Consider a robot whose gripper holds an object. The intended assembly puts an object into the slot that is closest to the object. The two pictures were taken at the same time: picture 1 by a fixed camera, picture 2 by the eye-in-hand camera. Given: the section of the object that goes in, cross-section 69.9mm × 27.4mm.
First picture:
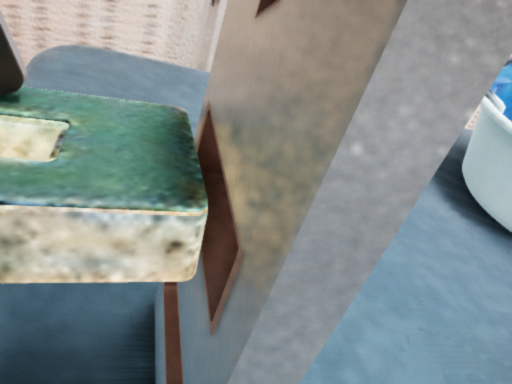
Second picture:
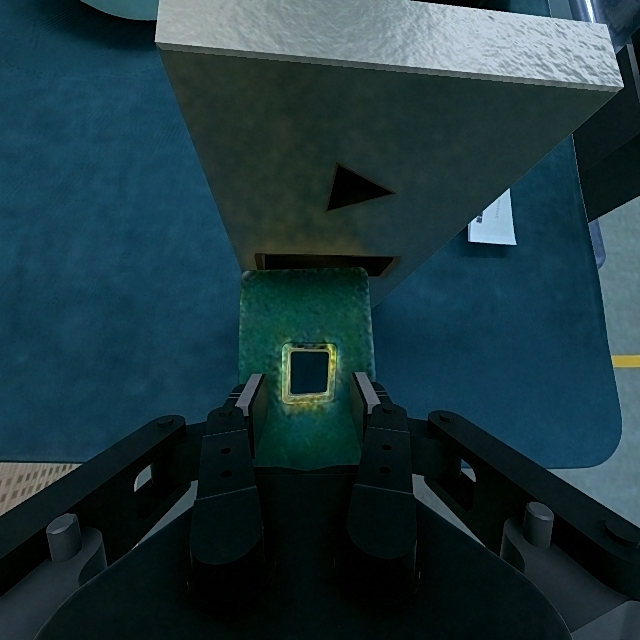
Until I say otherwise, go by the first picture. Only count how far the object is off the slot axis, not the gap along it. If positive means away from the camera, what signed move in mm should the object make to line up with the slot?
-11.2 mm
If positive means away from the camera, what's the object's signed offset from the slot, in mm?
+11.2 mm
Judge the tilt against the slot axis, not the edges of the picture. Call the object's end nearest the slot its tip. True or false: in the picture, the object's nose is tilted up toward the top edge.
True
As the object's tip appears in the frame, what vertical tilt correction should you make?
Tip tilted down
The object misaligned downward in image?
No
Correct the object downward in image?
Yes
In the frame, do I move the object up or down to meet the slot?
down
